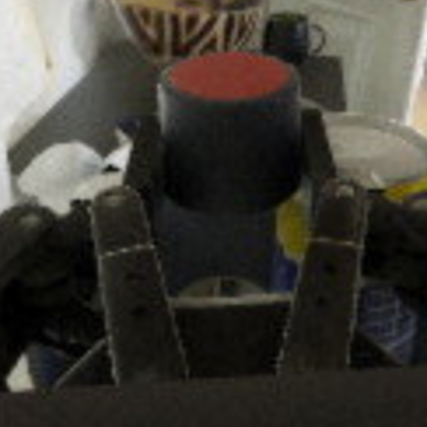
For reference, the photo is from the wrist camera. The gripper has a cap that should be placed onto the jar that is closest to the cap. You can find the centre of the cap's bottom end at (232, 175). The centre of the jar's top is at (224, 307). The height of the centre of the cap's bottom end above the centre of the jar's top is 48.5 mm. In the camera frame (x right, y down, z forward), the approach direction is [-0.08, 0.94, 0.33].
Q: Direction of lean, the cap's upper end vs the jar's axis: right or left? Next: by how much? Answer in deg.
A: 3.9 deg left
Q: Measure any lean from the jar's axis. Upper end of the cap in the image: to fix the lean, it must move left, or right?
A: right
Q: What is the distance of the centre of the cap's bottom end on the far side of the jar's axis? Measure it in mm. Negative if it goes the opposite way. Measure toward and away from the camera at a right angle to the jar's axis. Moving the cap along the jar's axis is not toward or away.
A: +2
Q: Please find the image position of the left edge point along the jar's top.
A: (173, 306)
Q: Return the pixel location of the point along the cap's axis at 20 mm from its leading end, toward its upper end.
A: (231, 116)
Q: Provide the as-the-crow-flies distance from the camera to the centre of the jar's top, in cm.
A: 23.3 cm
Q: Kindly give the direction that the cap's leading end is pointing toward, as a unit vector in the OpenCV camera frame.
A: [-0.02, 0.93, 0.37]
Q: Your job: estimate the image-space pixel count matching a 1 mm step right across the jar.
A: 3.0
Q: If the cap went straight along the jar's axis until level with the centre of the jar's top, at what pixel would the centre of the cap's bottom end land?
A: (224, 304)
